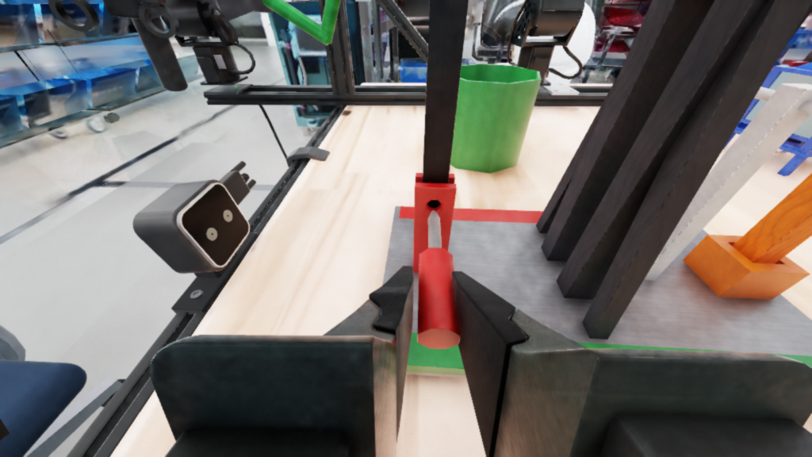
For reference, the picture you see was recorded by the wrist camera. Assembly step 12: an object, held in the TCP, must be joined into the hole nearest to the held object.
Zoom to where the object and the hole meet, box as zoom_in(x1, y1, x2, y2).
zoom_in(380, 180, 480, 280)
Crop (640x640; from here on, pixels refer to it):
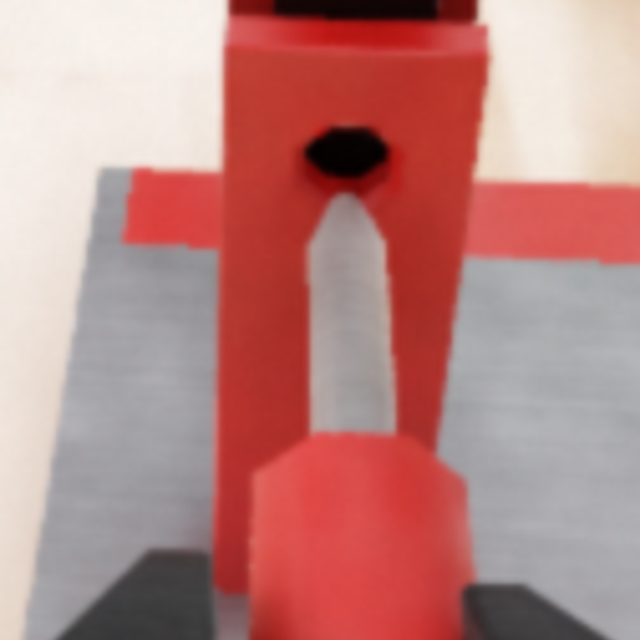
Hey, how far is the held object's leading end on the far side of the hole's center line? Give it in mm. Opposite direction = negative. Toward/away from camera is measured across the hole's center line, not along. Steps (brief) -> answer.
Leading end at (345, 203), hole at (347, 169)
Gap along the axis ≈ 8.5 mm
Pushed straight in, it lands at (343, 144)
Its miss has a component of 24.8 px to the near side
Scale that way ≈ 9.52 px/mm
Offset = 24.8 / 9.52 = 2.6 mm
Final answer: -2.6
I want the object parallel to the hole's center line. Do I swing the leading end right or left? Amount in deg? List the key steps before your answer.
Leading end at (345, 203)
30 mm back along its center line: (355, 470)
If it were straight, that would be at (351, 466)
The difference has a component of 3.9 px right
At about 14.65 px/mm, that's 3.9 / 14.65 = 0.3 mm
Its rear end leans asin(0.3 / 30) = 1° that way, so its leading end points left
Final answer: Right, 1°
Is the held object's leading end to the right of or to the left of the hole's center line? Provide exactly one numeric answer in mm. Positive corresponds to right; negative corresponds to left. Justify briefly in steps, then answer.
Leading end at (345, 203), hole at (347, 169)
Gap along the axis ≈ 8.5 mm
Pushed straight in, it lands at (343, 144)
Its miss has a component of 3.3 px left
Scale that way ≈ 11.68 px/mm
Offset = 3.3 / 11.68 = 0.3 mm
Final answer: -0.3
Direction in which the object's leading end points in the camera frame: [0.05, -0.66, 0.75]
